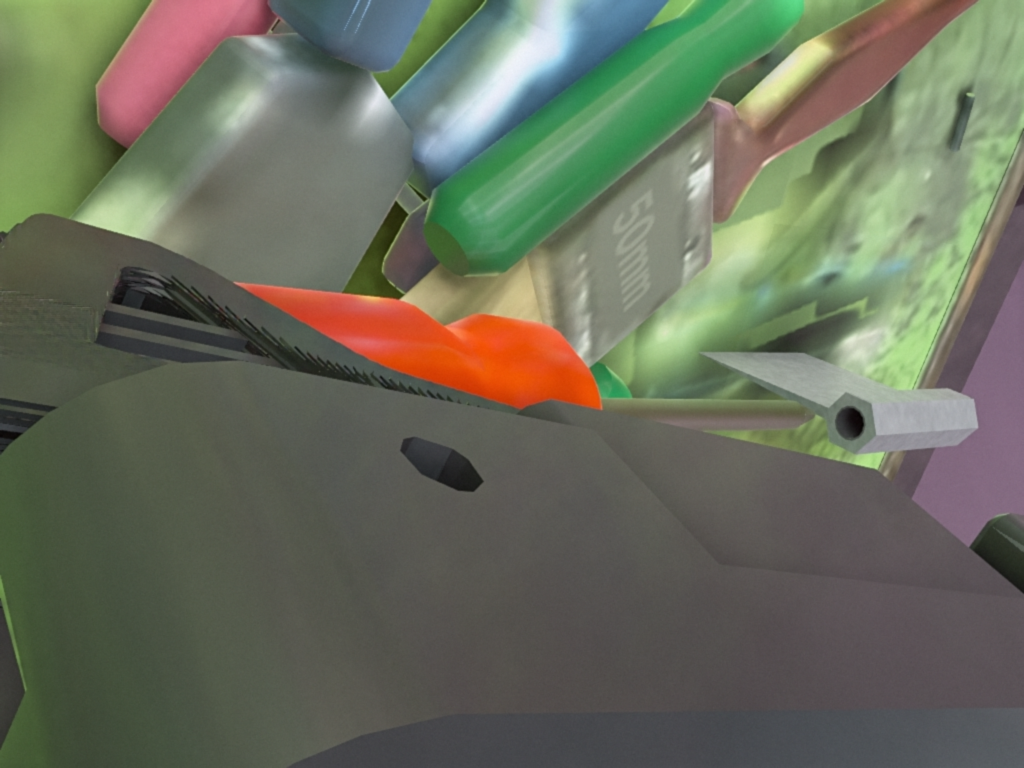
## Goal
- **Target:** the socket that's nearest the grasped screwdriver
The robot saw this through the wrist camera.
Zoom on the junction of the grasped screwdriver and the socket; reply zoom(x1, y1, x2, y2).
zoom(680, 320, 880, 520)
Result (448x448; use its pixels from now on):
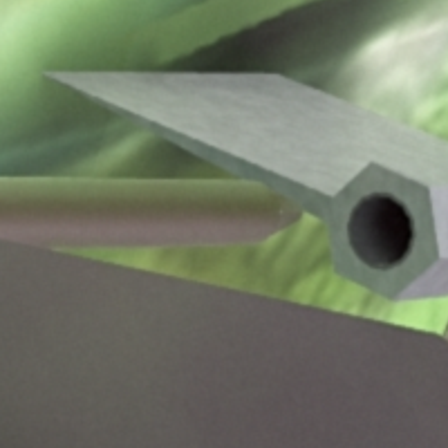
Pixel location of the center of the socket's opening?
(381, 230)
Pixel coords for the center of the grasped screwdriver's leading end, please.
(294, 212)
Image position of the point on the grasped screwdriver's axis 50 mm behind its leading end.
(21, 215)
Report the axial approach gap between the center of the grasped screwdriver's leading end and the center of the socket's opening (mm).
11 mm
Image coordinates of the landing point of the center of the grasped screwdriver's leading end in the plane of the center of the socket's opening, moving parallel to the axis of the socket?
(359, 208)
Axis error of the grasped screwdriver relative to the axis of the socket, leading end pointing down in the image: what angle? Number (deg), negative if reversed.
1
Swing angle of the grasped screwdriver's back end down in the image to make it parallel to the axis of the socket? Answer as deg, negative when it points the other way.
1
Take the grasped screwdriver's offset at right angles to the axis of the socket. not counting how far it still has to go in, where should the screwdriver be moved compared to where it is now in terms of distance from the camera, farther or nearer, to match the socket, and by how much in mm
nearer, 2 mm
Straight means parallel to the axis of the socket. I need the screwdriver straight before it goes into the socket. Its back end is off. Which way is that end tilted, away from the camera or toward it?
Toward the camera.
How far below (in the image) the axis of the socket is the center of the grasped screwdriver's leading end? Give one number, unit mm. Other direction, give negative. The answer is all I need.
-2
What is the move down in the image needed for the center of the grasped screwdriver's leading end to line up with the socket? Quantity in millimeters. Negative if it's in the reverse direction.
2
